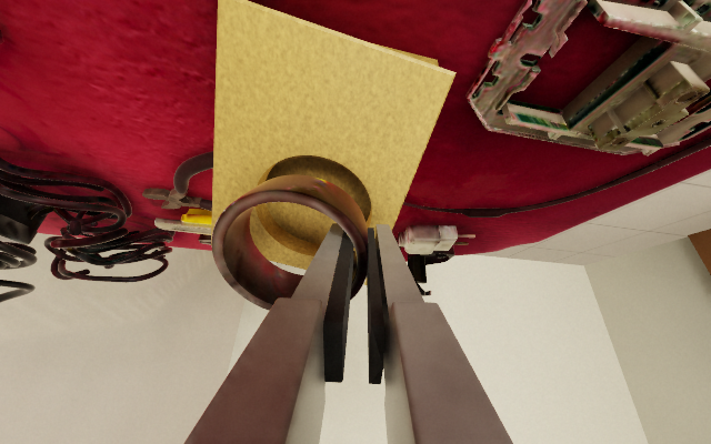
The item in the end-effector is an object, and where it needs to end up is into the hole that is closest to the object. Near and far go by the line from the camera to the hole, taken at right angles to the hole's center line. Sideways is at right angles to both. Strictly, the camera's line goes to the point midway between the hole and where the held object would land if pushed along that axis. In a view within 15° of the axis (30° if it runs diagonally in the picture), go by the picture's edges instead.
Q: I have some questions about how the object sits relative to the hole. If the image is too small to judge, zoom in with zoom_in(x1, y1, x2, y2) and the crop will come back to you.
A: zoom_in(220, 120, 420, 320)
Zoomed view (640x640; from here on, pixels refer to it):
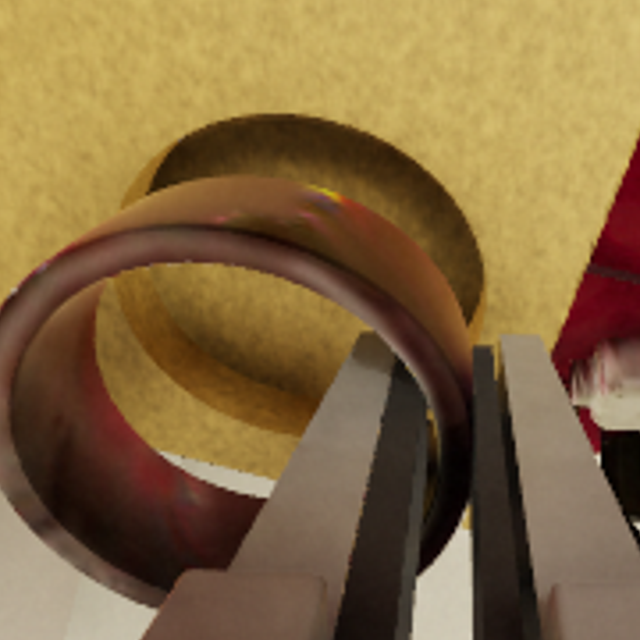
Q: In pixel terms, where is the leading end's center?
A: [267, 364]
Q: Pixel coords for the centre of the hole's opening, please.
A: [298, 290]
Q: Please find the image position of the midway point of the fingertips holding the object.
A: [448, 397]
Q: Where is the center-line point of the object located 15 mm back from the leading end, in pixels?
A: [230, 437]
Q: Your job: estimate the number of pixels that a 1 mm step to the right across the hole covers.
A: 8.2
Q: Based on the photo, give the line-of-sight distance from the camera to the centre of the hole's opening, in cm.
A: 9.9 cm
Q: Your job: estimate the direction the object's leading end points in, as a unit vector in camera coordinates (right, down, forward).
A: [0.03, -0.40, 0.92]
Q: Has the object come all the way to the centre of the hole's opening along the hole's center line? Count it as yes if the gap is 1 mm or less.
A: no
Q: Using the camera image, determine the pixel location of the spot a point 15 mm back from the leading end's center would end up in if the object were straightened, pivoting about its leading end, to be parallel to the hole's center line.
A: [230, 443]
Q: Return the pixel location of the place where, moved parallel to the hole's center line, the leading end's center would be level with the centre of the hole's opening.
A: [294, 309]
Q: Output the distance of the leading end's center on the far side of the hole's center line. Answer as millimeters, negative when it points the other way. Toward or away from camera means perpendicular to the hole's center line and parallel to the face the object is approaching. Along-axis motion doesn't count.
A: 2.6
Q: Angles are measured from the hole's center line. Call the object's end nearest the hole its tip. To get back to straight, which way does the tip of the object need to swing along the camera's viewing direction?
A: Toward the camera
